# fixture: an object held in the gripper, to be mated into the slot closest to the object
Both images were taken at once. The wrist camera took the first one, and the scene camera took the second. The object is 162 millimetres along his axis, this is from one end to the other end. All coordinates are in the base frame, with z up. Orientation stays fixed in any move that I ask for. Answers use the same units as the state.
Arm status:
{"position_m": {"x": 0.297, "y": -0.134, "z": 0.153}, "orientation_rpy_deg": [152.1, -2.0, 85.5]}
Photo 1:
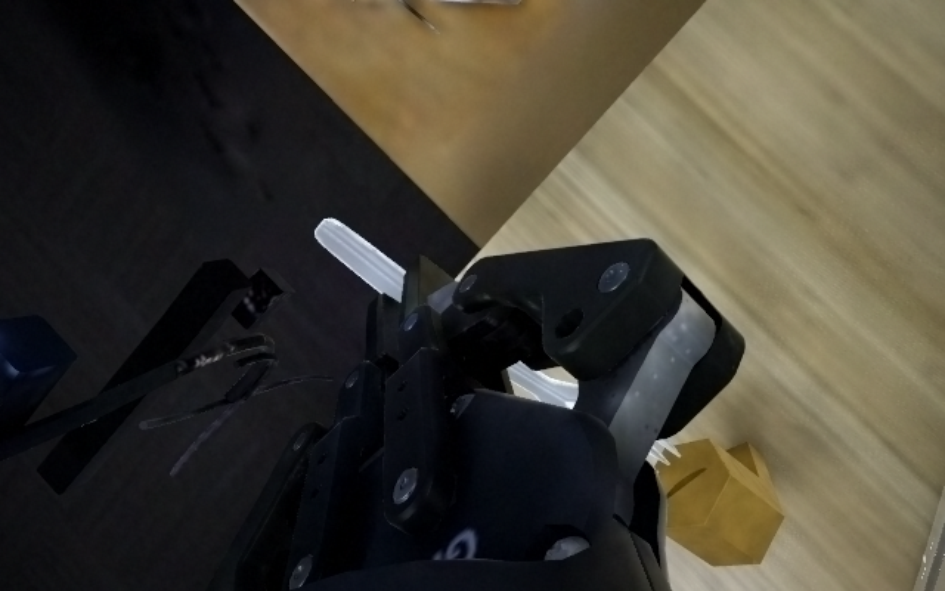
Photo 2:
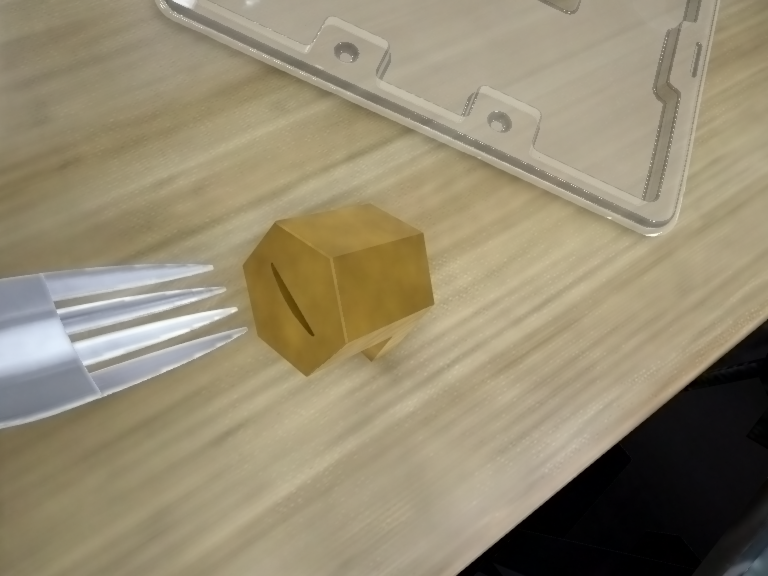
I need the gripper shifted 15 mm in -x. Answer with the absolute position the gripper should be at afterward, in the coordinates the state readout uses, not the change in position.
{"x": 0.282, "y": -0.134, "z": 0.153}
